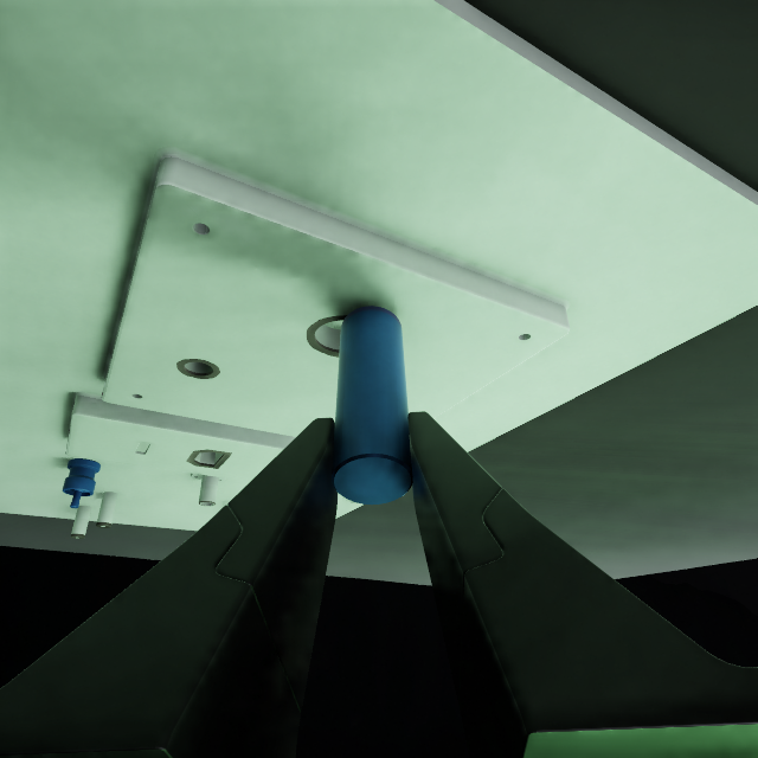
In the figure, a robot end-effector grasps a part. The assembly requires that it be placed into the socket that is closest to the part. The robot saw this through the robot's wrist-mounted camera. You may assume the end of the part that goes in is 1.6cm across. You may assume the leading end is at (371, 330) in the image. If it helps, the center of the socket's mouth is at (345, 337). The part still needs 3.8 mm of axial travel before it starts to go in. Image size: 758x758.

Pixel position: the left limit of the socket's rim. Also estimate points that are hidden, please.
(314, 337)
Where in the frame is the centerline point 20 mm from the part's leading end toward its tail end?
(371, 381)
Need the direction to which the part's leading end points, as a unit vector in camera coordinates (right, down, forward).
[-0.02, -0.67, 0.74]
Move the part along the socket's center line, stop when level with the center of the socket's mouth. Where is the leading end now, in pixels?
(371, 318)
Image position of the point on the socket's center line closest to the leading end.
(345, 349)
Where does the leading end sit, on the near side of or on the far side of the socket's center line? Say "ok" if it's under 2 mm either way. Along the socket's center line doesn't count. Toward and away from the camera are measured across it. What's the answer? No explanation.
near side
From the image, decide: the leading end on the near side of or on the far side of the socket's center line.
near side
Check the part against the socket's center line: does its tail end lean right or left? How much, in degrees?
1° left
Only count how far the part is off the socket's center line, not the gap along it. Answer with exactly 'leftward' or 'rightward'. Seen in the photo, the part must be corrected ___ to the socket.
leftward
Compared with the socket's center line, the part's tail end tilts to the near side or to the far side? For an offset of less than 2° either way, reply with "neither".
near side
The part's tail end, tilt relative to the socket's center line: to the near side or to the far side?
near side
